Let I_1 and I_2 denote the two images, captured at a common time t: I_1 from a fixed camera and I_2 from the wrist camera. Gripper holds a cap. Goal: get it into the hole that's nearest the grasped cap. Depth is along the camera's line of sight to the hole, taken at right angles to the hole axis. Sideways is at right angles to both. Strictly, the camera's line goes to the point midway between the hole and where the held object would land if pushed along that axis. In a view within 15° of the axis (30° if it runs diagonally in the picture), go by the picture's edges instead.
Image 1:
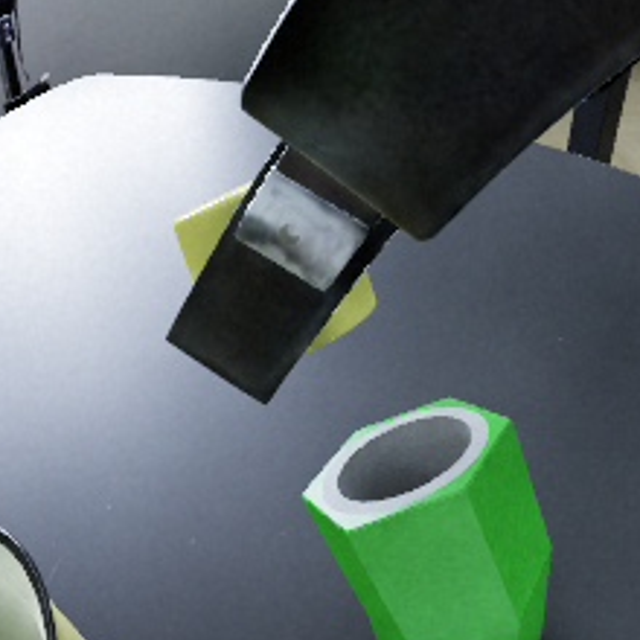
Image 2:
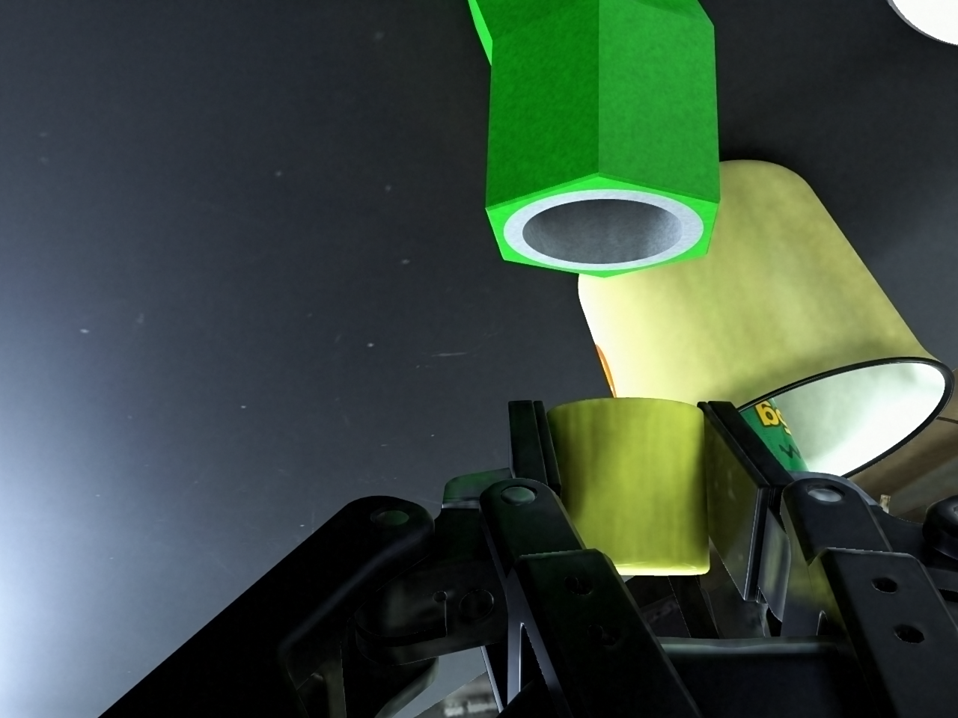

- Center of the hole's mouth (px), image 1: [402, 455]
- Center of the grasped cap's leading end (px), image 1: [301, 332]
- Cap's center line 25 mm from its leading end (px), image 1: [257, 208]
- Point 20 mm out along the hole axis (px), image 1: [370, 373]
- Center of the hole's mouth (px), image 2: [601, 234]
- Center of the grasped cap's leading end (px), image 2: [623, 414]
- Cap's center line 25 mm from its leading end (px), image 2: [626, 546]
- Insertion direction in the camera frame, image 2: [0.04, -0.96, 0.26]
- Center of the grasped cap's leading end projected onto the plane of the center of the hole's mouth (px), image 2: [622, 251]
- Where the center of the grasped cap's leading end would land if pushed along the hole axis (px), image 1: [364, 479]
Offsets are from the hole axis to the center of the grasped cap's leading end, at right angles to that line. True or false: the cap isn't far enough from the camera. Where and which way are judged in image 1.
True
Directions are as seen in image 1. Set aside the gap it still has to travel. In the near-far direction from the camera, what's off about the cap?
It's too near the camera.
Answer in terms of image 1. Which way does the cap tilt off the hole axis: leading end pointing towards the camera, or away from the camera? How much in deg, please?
Away, 1 degree
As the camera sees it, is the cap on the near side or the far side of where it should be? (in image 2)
the far side
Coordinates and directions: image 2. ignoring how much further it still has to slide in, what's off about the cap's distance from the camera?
it's too far
